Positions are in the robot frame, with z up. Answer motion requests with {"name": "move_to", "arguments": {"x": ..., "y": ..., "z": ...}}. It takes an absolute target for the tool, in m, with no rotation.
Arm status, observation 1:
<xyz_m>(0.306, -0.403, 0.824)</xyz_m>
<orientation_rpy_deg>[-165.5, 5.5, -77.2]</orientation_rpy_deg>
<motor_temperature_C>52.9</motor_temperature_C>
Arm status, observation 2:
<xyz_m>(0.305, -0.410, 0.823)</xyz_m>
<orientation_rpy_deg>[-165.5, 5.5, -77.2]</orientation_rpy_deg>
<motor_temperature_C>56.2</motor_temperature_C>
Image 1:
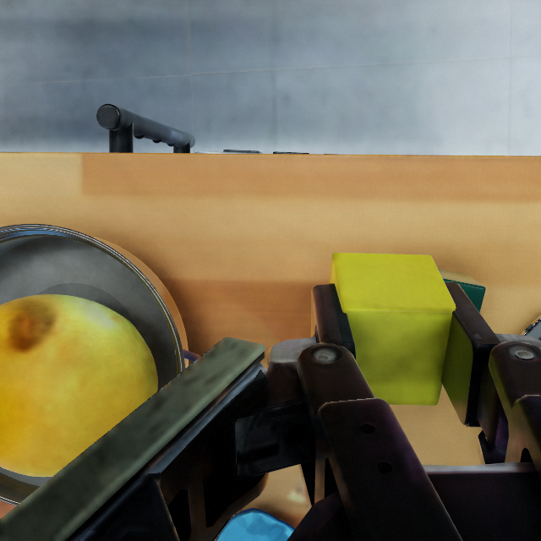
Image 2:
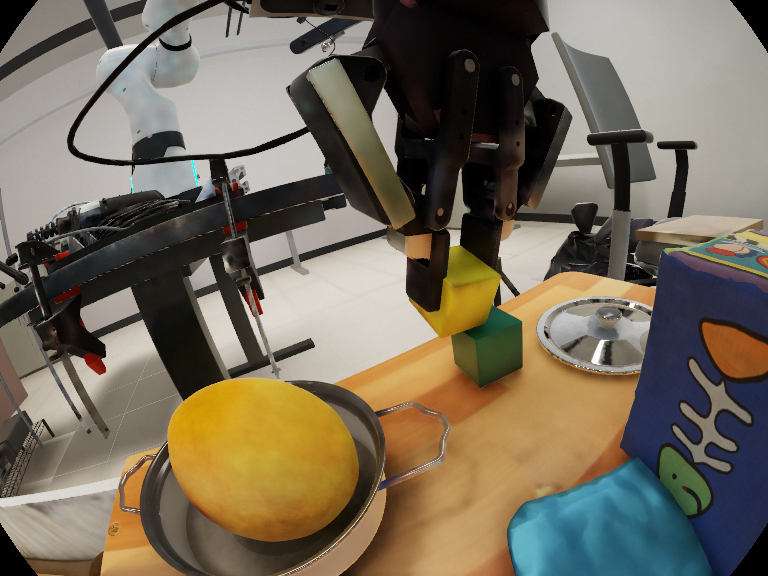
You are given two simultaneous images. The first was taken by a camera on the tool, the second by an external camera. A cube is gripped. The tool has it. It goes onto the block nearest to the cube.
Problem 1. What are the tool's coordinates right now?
(0.305, -0.410, 0.823)
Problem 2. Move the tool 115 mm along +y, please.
{"name": "move_to", "arguments": {"x": 0.305, "y": -0.295, "z": 0.823}}
